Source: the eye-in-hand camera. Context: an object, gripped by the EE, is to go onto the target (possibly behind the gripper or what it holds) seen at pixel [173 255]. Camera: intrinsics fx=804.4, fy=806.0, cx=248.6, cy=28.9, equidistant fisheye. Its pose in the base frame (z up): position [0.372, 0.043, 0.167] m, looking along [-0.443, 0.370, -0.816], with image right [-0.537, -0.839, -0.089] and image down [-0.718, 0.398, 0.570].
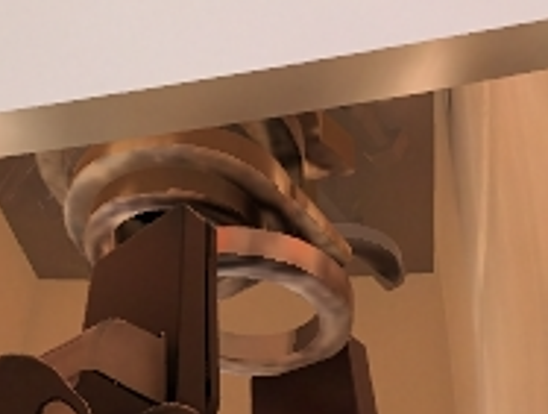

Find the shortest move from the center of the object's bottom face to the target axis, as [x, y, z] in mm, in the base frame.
[-0.9, 19.1, 0.0]
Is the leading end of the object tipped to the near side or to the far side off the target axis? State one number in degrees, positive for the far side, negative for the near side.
-1
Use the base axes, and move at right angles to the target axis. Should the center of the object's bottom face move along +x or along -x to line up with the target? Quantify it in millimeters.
-x, 0.9 mm
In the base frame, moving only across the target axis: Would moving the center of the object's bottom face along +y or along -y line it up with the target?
+y
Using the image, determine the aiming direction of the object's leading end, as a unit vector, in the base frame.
[0.01, -0.02, -1.00]
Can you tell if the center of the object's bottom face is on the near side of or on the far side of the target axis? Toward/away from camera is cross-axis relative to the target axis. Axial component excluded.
Near side
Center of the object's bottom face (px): (246, 295)
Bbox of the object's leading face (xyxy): [141, 227, 353, 350]
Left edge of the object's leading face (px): (140, 277)
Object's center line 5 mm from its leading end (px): (243, 319)
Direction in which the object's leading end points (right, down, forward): [0.10, -0.58, 0.80]
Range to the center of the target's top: 15.8 cm
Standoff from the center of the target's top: 16.1 mm
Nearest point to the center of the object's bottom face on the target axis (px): (159, 323)
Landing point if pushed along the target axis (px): (254, 224)
